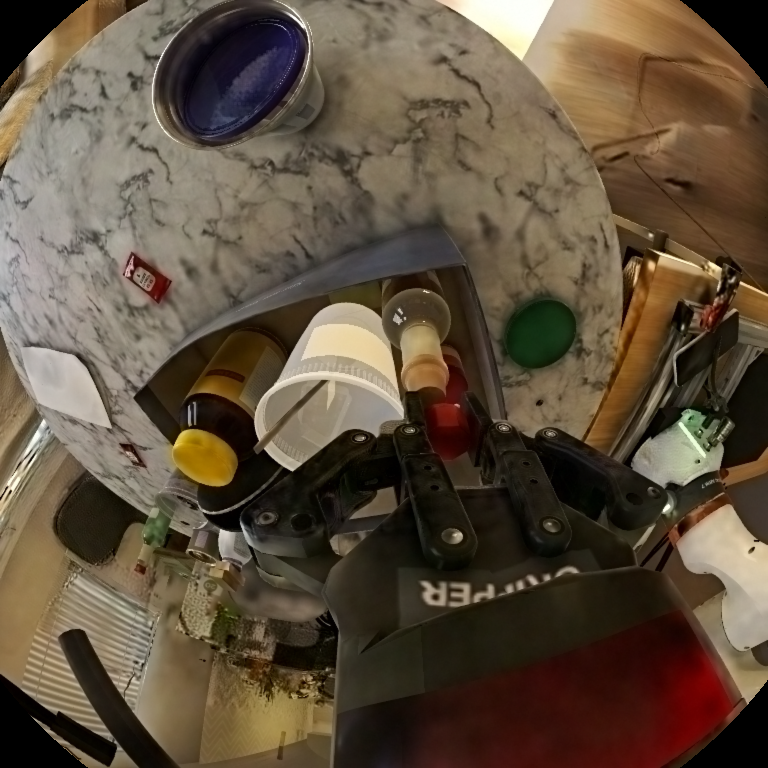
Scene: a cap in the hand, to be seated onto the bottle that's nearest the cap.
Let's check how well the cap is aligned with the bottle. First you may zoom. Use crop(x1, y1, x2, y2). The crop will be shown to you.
crop(390, 360, 490, 460)
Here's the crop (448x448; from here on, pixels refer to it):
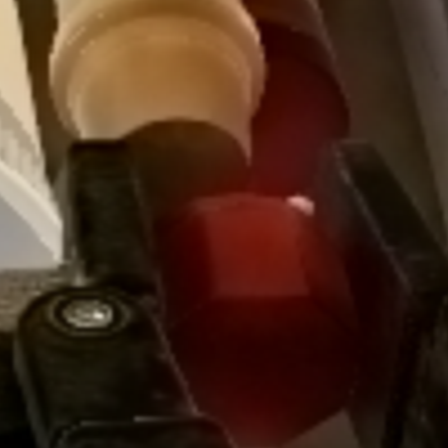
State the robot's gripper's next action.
Move the cap 4.3 mm left and 4.1 mm toward the camera. Then slide it straight on.
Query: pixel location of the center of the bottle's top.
x=173, y=180
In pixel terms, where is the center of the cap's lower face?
x=228, y=278
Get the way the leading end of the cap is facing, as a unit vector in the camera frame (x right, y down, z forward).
[0.00, -0.60, 0.80]
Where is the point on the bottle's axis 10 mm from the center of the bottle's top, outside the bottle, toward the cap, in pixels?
x=182, y=240
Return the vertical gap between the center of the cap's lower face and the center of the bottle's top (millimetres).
12.5 mm
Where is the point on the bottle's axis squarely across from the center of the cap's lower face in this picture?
x=184, y=257
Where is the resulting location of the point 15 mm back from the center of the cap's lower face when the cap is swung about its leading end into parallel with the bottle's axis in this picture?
x=246, y=382
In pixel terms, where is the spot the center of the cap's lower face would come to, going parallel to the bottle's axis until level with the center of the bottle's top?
x=215, y=201
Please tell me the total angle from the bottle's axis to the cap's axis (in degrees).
1.3 degrees
